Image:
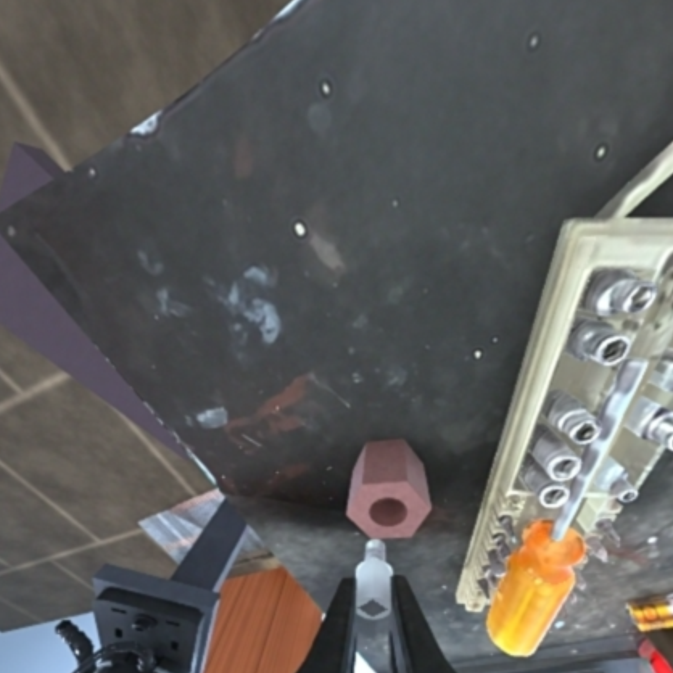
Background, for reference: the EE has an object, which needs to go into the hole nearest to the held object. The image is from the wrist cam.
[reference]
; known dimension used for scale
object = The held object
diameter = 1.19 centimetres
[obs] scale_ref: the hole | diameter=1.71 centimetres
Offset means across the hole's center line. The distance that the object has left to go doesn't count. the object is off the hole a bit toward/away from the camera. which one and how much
toward, 6.7 mm
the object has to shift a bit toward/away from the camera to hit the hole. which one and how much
away, 6.7 mm
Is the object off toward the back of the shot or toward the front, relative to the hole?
Toward the front
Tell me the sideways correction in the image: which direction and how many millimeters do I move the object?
Right, 4.9 mm
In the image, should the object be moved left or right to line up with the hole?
Right
